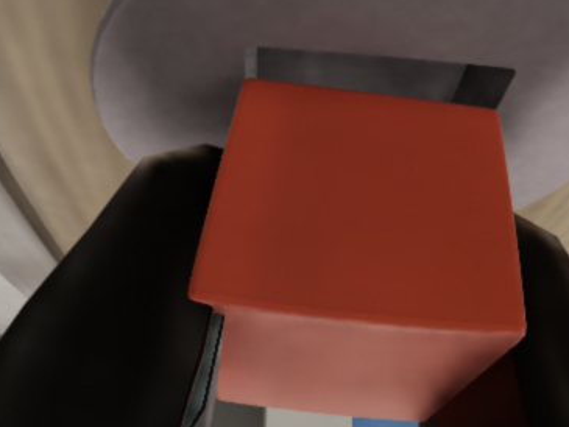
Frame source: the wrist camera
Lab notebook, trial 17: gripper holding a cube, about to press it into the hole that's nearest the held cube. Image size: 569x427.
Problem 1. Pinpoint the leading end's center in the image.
(358, 171)
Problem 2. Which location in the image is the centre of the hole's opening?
(366, 132)
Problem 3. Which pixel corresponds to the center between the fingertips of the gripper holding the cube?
(349, 242)
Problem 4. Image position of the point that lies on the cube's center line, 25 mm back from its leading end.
(344, 353)
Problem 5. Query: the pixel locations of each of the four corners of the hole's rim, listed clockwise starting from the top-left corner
(244, 45), (518, 69), (449, 192), (249, 180)
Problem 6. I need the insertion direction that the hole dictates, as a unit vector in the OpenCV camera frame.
[0.01, -0.84, 0.54]
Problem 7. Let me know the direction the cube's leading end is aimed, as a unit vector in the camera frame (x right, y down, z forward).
[0.07, -0.73, 0.68]
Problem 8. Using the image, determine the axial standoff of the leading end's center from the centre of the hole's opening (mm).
5.2 mm
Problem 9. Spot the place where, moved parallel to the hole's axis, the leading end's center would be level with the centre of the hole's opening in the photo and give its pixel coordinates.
(357, 137)
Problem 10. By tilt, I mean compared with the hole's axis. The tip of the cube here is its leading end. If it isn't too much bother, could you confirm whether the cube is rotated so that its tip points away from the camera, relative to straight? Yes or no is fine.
Yes
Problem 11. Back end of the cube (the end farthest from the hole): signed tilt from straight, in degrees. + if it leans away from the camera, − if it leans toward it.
-10°
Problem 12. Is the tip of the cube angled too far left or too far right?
Too far right
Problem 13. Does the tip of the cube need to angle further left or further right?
Further left
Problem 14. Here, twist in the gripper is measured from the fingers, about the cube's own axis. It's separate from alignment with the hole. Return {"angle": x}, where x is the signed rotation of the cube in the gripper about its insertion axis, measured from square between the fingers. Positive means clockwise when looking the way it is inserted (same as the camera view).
{"angle": -6}
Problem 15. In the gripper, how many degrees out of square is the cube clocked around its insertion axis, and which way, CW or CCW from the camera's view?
6° CCW
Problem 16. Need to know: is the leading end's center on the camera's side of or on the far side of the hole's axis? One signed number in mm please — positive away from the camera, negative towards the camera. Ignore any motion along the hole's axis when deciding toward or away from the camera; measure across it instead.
1.3
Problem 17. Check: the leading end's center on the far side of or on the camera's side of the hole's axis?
Far side
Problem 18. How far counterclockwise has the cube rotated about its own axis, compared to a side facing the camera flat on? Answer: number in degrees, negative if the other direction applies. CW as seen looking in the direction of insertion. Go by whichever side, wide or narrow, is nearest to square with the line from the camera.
-4
